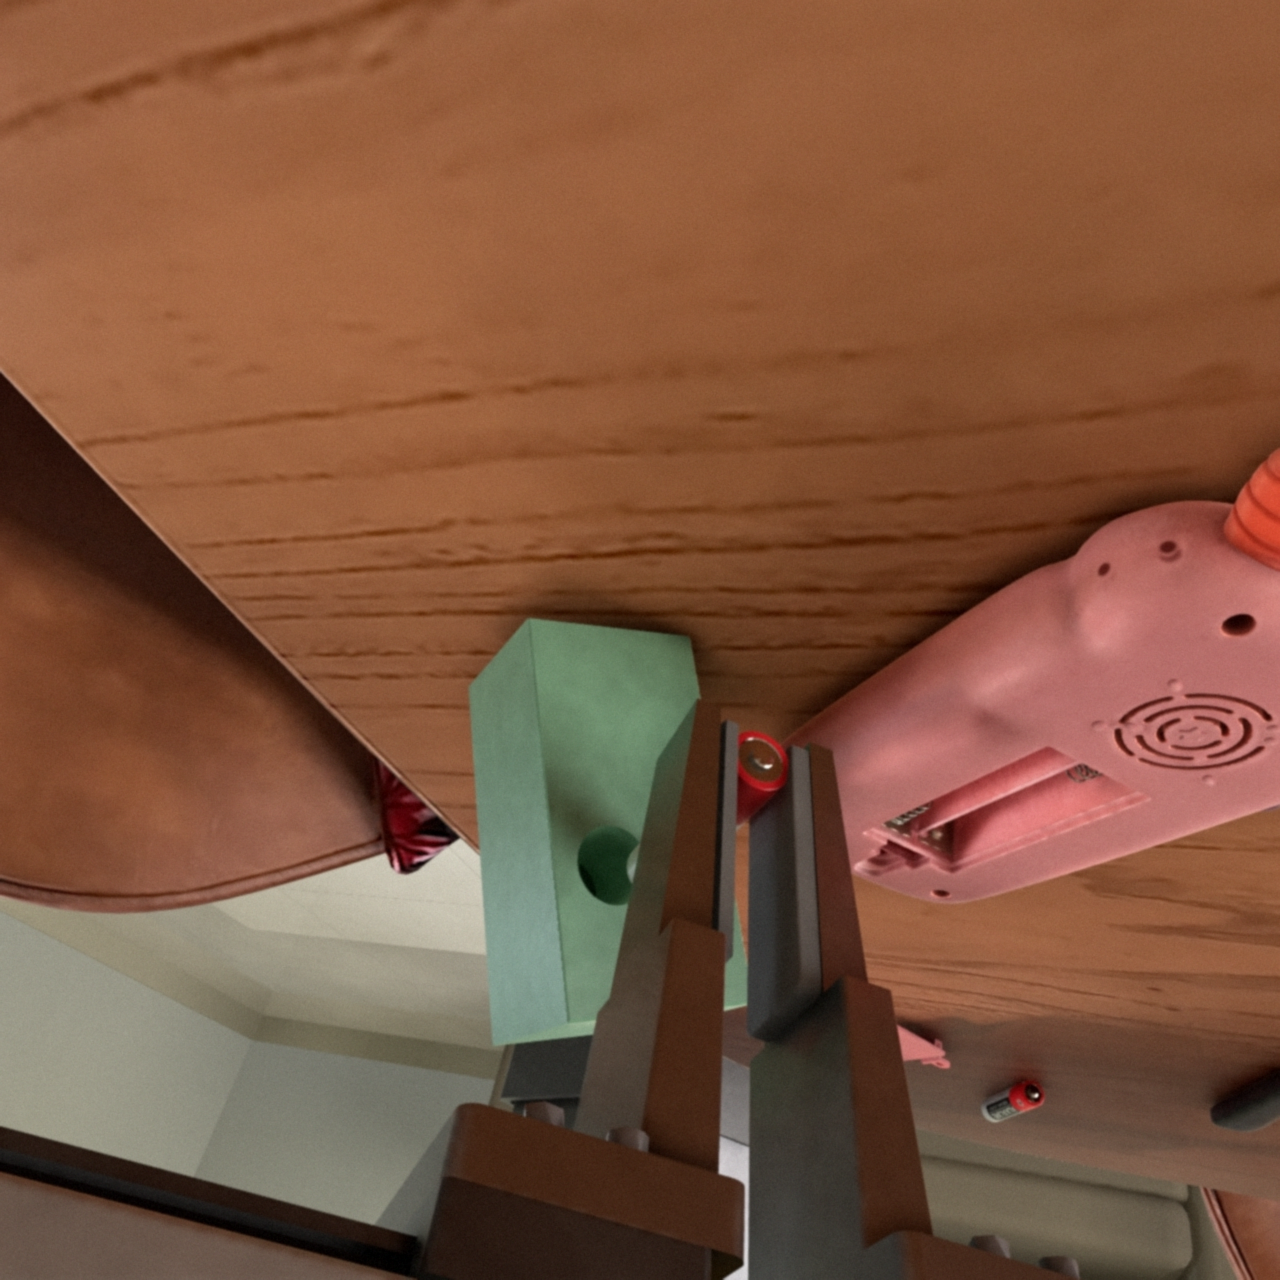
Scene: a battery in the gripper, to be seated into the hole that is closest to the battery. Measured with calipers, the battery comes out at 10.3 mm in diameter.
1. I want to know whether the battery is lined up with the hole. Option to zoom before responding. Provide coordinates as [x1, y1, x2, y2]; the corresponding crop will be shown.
[490, 740, 740, 990]
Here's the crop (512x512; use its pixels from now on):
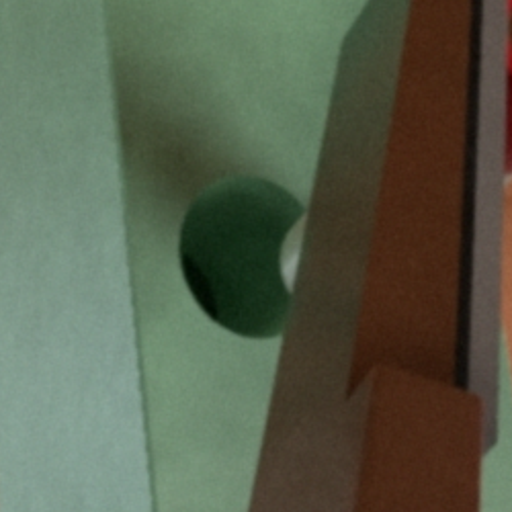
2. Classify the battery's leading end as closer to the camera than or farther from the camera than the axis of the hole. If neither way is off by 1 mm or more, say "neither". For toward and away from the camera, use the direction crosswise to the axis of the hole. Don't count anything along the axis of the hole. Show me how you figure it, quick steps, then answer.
Leading end at (331, 271), hole at (253, 255)
Gap along the axis ≈ 3.5 mm
Pushed straight in, it lands at (312, 280)
Its miss has a component of 42.0 px farther from the camera
Scale that way ≈ 9.46 px/mm
Offset = 42.0 / 9.46 = 4.4 mm
So: farther
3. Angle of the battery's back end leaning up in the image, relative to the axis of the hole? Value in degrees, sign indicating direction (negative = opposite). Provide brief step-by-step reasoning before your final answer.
Leading end at (331, 271)
10 mm back along its center line: (375, 225)
If it were straight, that would be at (387, 242)
The difference has a component of 20.9 px up in the image
At about 11.89 px/mm, that's 20.9 / 11.89 = 1.8 mm
Its back end leans asin(1.8 / 10) = 10° that way, so its leading end points down in the image
So: 10
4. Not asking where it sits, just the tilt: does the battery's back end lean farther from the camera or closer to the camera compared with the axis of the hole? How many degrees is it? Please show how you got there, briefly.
Leading end at (331, 271)
10 mm back along its center line: (375, 225)
If it were straight, that would be at (387, 242)
The difference has a component of 2.3 px closer to the camera
At about 9.6 px/mm, that's 2.3 / 9.6 = 0.2 mm
Its back end leans asin(0.2 / 10) = 1° that way, so its leading end points farther from the camera
So: 1 degree closer
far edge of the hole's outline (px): (314, 223)
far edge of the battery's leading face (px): (373, 247)
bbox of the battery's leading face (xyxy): [277, 217, 383, 326]
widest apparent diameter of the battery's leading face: 116 px
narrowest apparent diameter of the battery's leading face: 97 px
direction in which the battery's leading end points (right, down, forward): [-0.37, 0.57, 0.73]
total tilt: 10 degrees
